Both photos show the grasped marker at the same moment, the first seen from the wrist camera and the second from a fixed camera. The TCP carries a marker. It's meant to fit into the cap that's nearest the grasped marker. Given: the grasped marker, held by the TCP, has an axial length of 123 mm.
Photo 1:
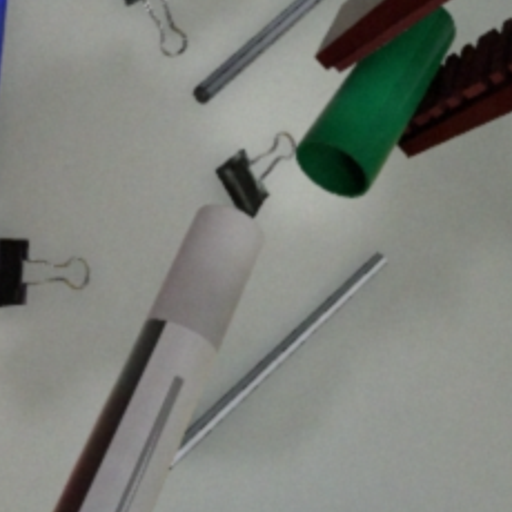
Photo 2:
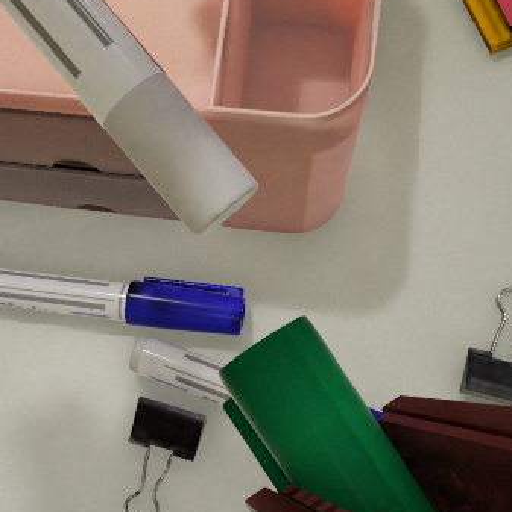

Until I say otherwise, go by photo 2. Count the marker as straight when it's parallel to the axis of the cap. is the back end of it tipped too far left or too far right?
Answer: left
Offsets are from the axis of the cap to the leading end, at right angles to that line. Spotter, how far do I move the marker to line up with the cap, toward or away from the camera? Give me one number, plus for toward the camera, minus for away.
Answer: +6.5 mm
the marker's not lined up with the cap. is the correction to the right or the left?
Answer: to the left
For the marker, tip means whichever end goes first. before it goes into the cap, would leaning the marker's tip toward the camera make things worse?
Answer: no
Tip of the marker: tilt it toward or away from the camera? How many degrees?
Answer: Toward, 8°
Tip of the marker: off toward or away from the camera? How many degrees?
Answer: Away, 8°
